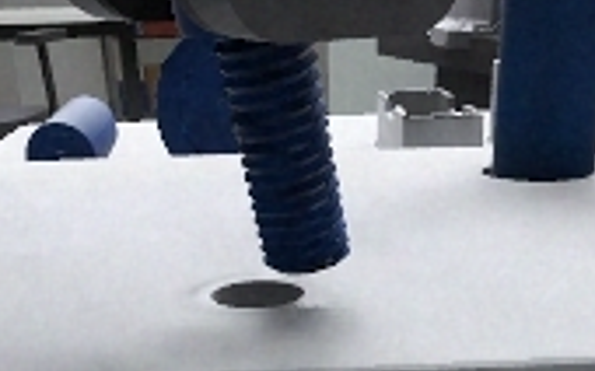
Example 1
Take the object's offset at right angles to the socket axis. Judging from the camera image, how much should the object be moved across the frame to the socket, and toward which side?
5.0 mm toward the left
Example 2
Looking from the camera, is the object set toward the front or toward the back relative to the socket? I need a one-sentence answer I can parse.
It is set toward the front.
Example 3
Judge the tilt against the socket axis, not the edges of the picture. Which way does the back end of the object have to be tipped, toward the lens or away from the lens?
Away from the lens
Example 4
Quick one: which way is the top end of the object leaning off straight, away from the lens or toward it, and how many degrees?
Toward the lens, 8.2°
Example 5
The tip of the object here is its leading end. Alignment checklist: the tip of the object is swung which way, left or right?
right
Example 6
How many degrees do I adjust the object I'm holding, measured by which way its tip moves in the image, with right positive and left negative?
-9.3°
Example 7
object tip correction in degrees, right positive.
-9.3
